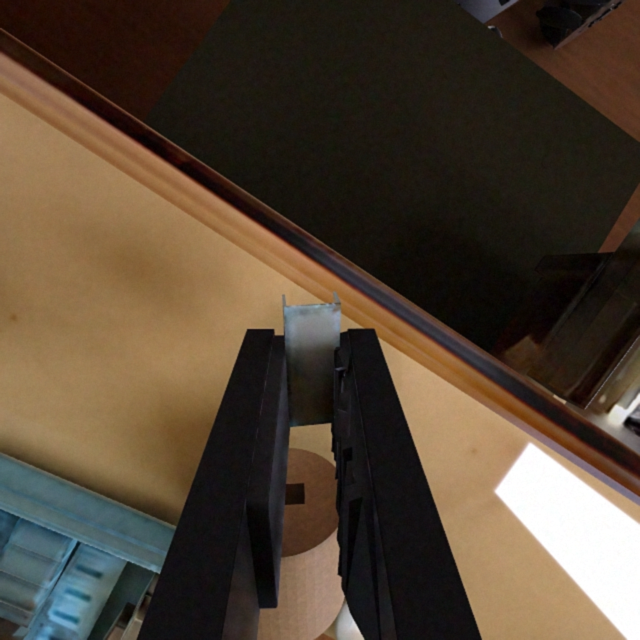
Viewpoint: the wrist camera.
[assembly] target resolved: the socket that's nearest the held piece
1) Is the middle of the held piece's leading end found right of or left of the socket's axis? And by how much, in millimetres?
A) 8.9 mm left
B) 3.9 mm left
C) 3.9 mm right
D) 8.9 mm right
D
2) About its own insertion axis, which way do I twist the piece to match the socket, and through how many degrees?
Clockwise, through 4 degrees.
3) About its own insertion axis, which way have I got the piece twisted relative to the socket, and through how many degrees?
Counterclockwise, through 4 degrees.
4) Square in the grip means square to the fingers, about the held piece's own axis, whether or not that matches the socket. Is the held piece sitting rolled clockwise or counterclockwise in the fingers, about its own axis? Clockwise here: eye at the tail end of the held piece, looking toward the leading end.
counterclockwise
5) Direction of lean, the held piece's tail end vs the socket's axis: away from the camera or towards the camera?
towards
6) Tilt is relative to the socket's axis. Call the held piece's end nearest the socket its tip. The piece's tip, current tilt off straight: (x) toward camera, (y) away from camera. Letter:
y
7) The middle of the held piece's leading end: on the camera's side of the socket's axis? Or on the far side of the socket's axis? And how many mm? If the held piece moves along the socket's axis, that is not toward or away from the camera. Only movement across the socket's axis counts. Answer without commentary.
far side, 1.6 mm
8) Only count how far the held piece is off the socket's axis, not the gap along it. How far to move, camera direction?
1.6 mm toward the camera.
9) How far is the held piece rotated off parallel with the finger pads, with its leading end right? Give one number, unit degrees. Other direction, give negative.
0
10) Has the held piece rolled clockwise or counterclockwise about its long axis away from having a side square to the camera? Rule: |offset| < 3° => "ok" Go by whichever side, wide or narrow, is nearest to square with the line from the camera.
counterclockwise
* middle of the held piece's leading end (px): (311, 416)
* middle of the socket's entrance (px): (281, 494)
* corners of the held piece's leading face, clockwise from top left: (287, 410), (333, 405), (337, 422), (289, 427)
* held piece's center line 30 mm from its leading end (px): (310, 311)
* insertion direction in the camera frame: [0.01, 0.91, 0.41]
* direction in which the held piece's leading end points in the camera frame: [0.00, 0.88, 0.48]
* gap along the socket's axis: 24.6 mm
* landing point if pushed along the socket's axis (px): (313, 487)
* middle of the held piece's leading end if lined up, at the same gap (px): (276, 422)
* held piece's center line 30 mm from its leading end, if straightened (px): (309, 307)
